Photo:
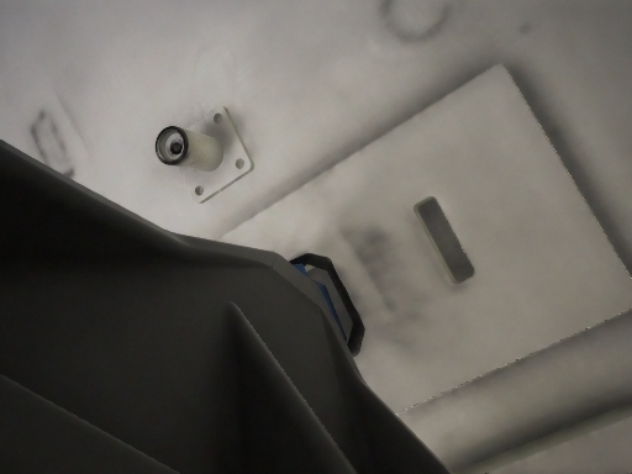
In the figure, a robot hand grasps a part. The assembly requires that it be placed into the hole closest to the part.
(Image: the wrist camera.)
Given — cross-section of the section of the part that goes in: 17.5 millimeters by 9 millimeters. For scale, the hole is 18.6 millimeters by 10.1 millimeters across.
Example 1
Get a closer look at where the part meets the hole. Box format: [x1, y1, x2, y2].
[250, 250, 440, 440]
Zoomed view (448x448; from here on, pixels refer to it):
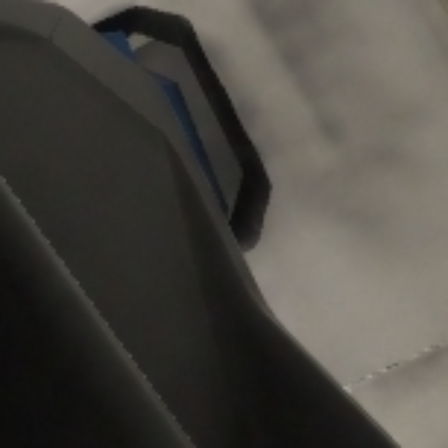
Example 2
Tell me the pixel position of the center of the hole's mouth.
[164, 135]
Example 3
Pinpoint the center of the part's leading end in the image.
[156, 165]
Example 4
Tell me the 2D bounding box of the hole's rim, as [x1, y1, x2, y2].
[73, 34, 240, 251]
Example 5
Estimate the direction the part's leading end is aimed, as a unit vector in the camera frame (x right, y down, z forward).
[0.36, -0.01, 0.93]
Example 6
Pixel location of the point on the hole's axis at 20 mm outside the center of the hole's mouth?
[61, 161]
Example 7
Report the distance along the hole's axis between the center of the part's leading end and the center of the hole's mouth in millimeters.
4.1 mm
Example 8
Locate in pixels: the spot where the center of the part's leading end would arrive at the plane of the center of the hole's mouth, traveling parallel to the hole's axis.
[175, 159]
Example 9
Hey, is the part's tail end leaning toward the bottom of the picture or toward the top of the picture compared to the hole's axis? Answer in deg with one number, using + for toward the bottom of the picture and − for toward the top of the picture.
+2
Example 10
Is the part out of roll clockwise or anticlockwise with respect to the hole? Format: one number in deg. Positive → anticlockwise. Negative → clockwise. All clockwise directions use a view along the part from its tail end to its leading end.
-5
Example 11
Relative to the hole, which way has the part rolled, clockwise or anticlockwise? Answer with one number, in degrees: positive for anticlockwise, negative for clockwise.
-5
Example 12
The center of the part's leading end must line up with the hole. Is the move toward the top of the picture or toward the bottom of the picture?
up
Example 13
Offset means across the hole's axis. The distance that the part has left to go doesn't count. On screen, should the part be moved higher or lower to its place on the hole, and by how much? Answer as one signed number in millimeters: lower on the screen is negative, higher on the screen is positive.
+2.2 mm
